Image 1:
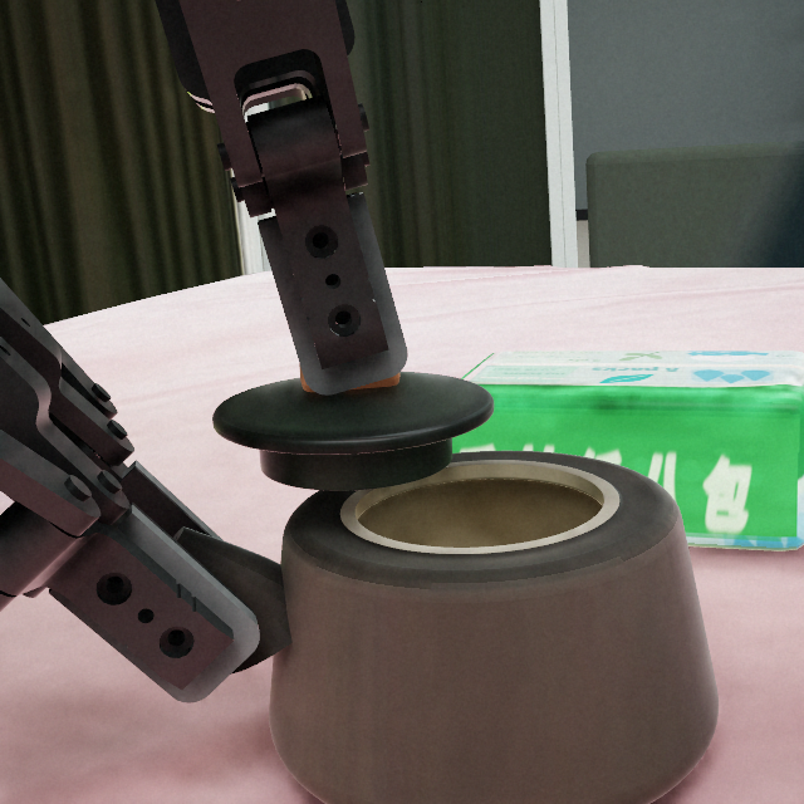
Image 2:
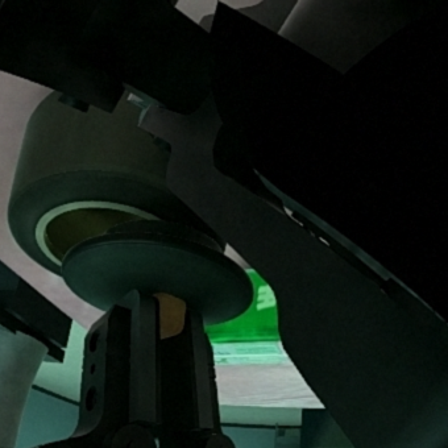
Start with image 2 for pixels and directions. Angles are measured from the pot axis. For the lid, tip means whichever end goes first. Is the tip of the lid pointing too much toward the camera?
Yes
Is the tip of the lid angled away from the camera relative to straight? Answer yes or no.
no
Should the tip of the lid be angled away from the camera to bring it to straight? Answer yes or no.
yes
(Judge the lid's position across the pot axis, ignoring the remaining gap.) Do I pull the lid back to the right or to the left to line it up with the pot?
left
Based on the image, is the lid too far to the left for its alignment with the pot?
No
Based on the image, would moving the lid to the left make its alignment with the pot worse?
No
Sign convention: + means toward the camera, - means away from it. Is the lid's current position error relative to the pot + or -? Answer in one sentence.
The error is +.
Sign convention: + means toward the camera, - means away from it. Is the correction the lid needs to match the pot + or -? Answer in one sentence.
The correction is -.
